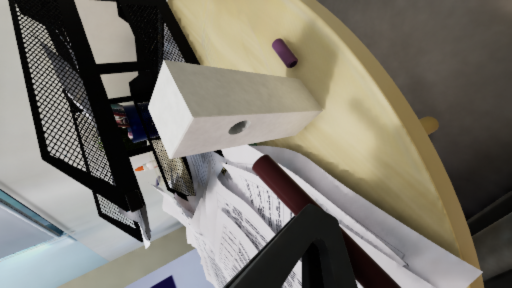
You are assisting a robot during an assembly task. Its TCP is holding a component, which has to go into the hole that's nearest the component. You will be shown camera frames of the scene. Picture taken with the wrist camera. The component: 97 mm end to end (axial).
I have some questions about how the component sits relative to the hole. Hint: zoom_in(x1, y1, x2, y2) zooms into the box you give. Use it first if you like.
zoom_in(190, 60, 350, 220)
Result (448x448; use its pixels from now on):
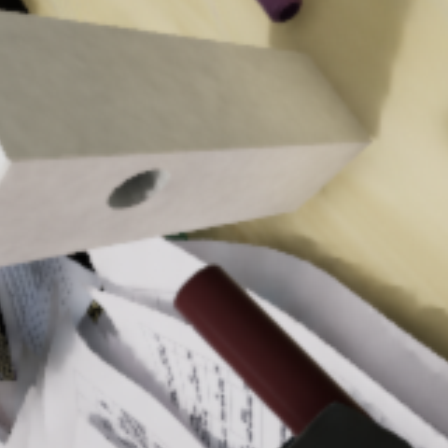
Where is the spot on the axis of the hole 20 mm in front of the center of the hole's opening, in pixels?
(186, 270)
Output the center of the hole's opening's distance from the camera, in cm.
12.5 cm
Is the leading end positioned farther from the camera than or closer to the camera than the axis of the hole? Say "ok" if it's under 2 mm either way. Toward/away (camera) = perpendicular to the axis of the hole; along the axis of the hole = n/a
Closer
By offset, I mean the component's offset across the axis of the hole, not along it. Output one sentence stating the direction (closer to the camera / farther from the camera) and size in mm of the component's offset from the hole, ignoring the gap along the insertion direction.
The component is 7 mm closer to the camera.
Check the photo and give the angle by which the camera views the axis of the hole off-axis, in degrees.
66°
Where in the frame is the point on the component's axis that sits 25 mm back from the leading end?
(291, 383)
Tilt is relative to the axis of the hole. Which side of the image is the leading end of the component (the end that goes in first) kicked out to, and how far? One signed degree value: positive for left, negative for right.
14°
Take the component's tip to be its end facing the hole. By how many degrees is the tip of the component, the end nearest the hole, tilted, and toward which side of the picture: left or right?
14° to the left
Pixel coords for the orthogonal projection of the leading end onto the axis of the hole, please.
(196, 288)
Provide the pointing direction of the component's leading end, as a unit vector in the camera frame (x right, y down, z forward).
[-0.68, -0.68, 0.27]
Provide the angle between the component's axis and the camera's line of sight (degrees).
78°
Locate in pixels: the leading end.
(191, 281)
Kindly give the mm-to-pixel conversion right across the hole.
4.9
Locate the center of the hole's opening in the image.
(138, 189)
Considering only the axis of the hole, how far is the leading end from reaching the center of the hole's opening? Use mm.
24 mm
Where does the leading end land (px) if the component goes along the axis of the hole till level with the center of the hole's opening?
(131, 176)
